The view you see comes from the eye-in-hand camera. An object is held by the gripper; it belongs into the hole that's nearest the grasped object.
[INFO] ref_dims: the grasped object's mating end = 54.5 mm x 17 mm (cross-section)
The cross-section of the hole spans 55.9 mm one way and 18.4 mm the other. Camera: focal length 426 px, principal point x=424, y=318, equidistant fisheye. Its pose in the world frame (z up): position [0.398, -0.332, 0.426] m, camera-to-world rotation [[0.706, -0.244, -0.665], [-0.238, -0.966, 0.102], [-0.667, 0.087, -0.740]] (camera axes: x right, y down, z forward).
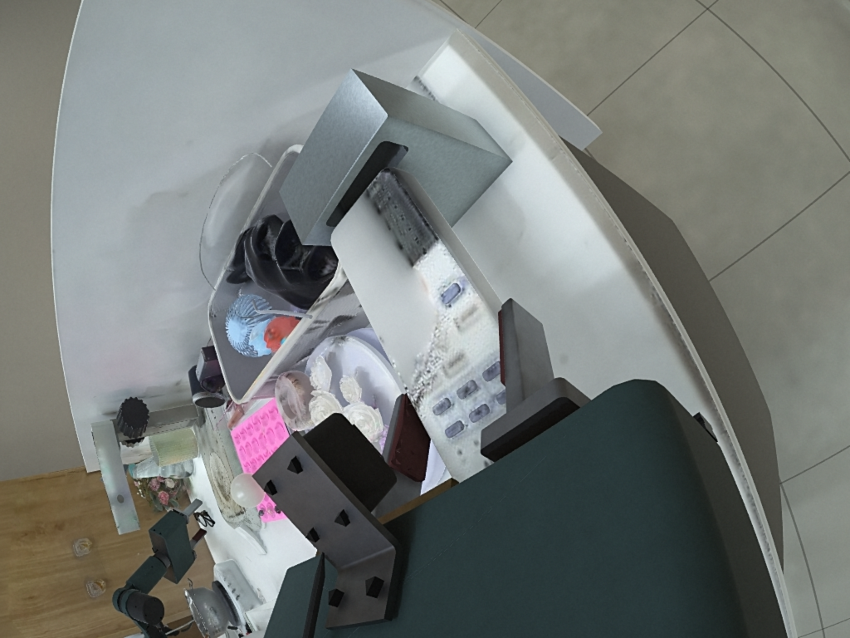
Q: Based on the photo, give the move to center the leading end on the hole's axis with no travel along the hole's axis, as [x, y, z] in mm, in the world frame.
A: [7.7, 2.9, 5.0]
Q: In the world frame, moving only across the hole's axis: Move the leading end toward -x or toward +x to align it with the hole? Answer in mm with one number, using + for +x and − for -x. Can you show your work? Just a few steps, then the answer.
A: Move to the right ≈ 3.6 mm, along [0.75, 0.28, -0.60]
Move further from the camera ≈ -8.9 mm, along [-0.56, -0.21, -0.80]
x: 3.6 × 0.75 + -8.9 × -0.56 = 7.7 mm
=> 7.7
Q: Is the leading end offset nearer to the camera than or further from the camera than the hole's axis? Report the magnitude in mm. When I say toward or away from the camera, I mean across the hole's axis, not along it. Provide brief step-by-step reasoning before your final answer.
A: Leading end at x=365, y=202, hole at x=365, y=187
Gap along the axis ≈ 1.6 mm
Pushed straight in, it lands at x=364, y=200
Its miss has a component of 10.9 px further from the camera
Scale that way ≈ 1.22 px/mm
Offset = 10.9 / 1.22 = 8.9 mm
=> further, 8.9 mm
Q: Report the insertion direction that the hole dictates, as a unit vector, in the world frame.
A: [-0.35, 0.94, 0.00]
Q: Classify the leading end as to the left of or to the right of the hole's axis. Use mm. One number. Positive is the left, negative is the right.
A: 3.6
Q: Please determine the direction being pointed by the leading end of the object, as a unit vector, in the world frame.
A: [-0.36, 0.93, 0.00]
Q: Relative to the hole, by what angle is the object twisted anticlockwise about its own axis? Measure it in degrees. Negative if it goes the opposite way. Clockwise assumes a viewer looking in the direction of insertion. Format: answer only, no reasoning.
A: -5
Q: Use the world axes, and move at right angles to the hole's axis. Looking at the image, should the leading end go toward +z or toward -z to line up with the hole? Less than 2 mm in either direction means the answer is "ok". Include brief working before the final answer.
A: Move to the right ≈ 3.6 mm, along [0.75, 0.28, -0.60]
Move further from the camera ≈ -8.9 mm, along [-0.56, -0.21, -0.80]
z: 3.6 × -0.6 + -8.9 × -0.8 = 5.0 mm
=> +z
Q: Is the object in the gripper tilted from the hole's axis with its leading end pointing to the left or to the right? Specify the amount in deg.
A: 0°
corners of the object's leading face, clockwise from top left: x=383, y=163, x=405, y=171, x=351, y=236, x=328, y=233
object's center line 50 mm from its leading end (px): x=412, y=280
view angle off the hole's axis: 52°
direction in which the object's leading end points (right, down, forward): [-0.47, -0.81, 0.33]
